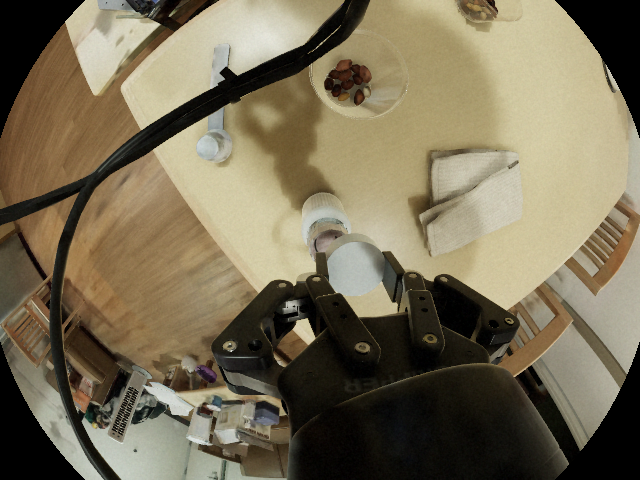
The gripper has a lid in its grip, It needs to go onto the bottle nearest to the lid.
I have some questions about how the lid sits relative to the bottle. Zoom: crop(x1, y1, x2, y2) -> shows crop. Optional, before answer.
crop(300, 190, 420, 310)
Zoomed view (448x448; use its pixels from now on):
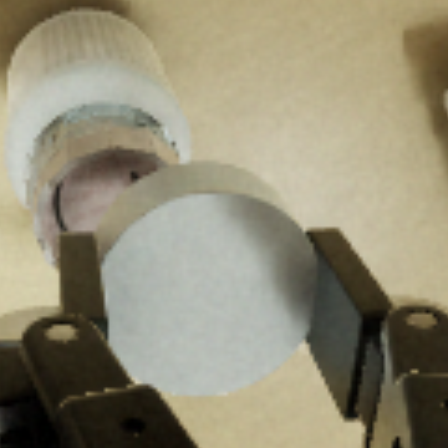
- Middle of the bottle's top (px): (115, 221)
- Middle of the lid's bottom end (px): (196, 262)
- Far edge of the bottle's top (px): (135, 287)
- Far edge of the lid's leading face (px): (218, 351)
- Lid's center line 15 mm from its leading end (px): (208, 296)
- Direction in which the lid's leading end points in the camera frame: [-0.02, -0.35, 0.94]
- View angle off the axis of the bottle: 30 degrees
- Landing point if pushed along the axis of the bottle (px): (176, 203)
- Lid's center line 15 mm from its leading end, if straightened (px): (210, 304)
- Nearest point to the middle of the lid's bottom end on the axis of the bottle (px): (128, 283)

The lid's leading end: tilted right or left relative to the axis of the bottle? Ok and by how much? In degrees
0 degrees

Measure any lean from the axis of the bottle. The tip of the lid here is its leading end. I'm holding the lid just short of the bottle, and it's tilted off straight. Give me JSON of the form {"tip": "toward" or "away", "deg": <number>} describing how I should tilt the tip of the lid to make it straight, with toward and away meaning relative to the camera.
{"tip": "toward", "deg": 7}

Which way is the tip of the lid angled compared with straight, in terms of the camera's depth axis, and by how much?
Away from the camera, 7°
